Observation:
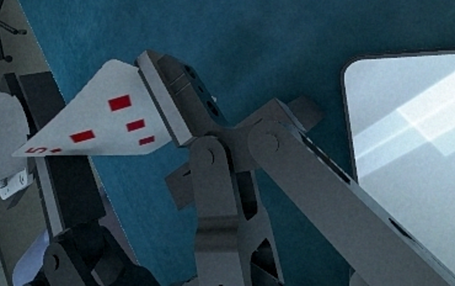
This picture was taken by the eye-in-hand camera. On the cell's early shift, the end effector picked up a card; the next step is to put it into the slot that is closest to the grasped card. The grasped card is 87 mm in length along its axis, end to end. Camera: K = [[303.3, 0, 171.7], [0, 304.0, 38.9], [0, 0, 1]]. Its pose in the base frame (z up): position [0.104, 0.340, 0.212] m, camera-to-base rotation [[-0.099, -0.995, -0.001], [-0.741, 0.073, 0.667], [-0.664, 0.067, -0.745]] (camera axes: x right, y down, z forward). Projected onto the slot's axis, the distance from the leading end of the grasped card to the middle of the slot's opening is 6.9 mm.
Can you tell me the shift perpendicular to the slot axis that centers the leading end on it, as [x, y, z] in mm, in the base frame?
[-8.3, -22.6, -1.0]

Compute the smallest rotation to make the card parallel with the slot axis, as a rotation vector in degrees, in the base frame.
[0, 0, 0]

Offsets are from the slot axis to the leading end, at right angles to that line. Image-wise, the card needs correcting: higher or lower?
Lower

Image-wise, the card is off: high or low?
High

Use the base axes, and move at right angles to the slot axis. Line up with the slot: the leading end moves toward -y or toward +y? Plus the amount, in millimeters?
-y, 22.6 mm

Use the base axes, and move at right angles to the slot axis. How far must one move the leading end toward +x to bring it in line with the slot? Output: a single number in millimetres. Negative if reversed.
-8.3

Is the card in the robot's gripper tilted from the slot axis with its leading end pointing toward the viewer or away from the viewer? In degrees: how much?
toward, 0.3°

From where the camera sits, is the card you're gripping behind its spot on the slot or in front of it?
Behind

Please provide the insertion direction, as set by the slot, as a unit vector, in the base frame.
[-0.36, 0.17, -0.92]
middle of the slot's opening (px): (222, 150)
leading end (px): (182, 129)
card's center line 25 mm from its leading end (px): (157, 126)
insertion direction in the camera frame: [0.51, 0.31, 0.80]
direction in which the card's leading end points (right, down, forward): [0.52, 0.31, 0.80]
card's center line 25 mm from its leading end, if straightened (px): (157, 125)
